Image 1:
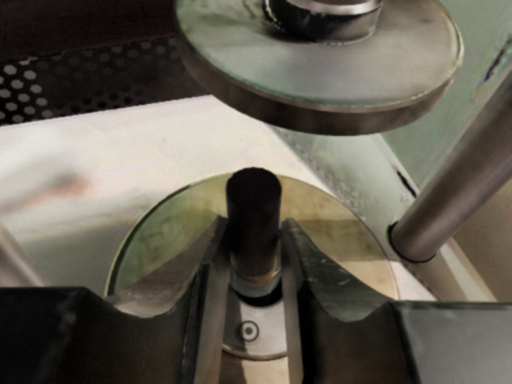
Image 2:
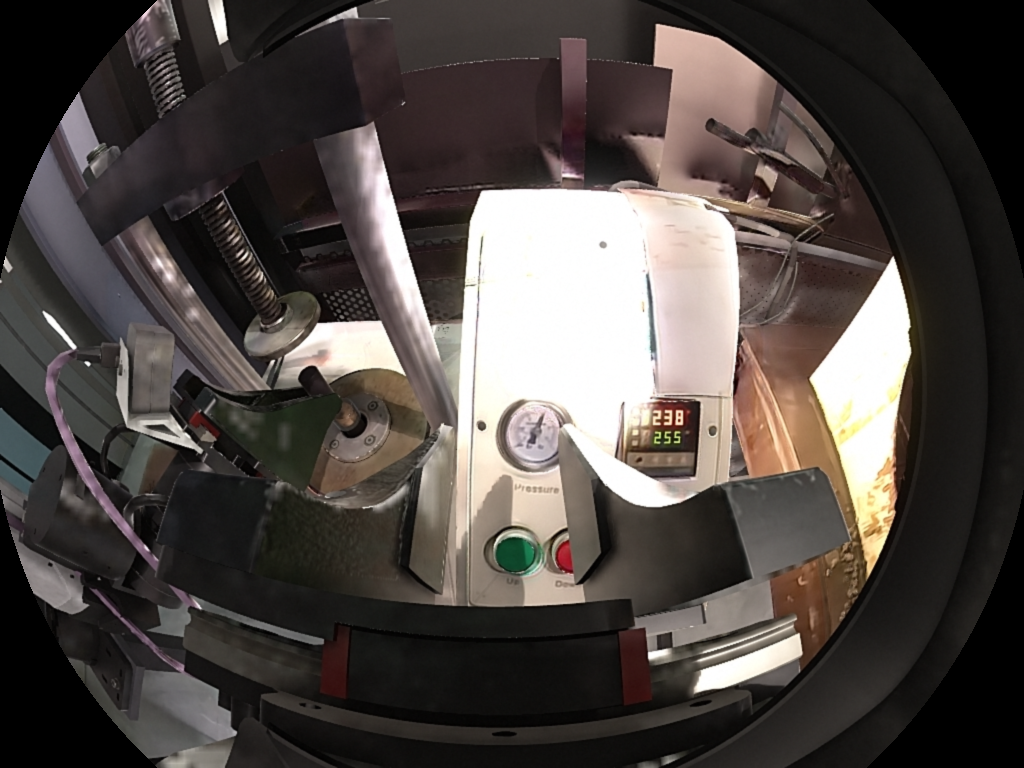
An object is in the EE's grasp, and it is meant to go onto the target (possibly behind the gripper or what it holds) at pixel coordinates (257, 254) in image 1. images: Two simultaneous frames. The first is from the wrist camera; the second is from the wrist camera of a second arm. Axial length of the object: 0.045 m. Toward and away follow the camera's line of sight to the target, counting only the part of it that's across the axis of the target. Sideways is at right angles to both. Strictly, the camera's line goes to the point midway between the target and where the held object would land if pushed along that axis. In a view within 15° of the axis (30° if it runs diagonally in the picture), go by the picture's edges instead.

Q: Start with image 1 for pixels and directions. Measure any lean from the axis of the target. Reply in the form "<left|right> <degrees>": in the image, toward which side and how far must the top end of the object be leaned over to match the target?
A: right 5
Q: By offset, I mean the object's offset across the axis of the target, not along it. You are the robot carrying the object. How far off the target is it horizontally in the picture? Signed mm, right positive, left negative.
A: -1 mm
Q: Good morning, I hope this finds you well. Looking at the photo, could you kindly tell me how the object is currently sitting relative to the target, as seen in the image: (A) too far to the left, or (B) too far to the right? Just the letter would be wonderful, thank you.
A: A
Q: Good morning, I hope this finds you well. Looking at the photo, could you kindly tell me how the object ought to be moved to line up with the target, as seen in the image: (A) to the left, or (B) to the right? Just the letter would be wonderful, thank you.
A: B
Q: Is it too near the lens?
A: Yes
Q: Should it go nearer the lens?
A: No
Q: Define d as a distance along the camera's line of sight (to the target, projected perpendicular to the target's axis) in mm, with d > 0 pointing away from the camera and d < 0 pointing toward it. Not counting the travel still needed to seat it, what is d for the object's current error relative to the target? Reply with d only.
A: -5
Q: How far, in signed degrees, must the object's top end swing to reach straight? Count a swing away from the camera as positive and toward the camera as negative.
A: -2°
